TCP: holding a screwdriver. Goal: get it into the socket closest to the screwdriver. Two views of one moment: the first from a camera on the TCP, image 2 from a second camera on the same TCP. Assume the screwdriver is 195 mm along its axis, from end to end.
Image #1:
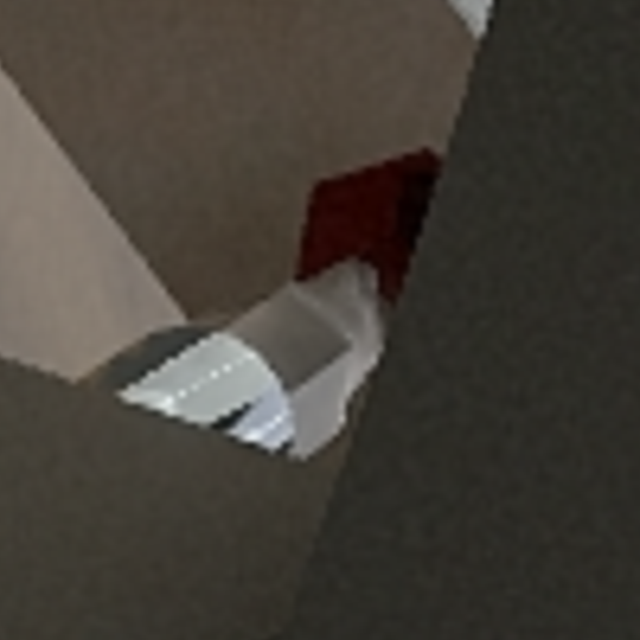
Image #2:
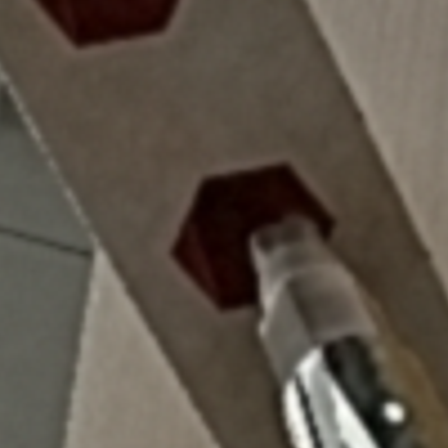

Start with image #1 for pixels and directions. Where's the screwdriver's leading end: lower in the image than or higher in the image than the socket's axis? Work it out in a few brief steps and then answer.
Leading end at [368, 302], socket at [405, 269]
Gap along the axis ≈ 1.7 mm
Pushed straight in, it lands at [378, 294]
Its miss has a component of 26.4 px down in the image
Scale that way ≈ 21.48 px/mm
Offset = 26.4 / 21.48 = 1.2 mm
=> lower

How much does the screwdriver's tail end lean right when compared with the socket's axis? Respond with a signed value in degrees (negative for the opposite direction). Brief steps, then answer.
Leading end at [368, 302]
10 mm back along its center line: [302, 350]
If it were straight, that would be at [304, 352]
The difference has a component of 2.0 px left
At about 22.33 px/mm, that's 2.0 / 22.33 = 0.1 mm
Its tail end leans asin(0.1 / 10) = 1° that way, so its leading end points right
=> -1
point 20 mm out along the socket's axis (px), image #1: [276, 371]
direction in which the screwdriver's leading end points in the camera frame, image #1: [0.36, -0.24, 0.90]
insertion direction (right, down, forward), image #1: [0.35, -0.25, 0.91]
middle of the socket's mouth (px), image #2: [253, 238]
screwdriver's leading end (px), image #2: [279, 233]
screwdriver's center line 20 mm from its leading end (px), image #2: [338, 363]
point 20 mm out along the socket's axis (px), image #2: [306, 364]
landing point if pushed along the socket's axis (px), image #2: [275, 224]
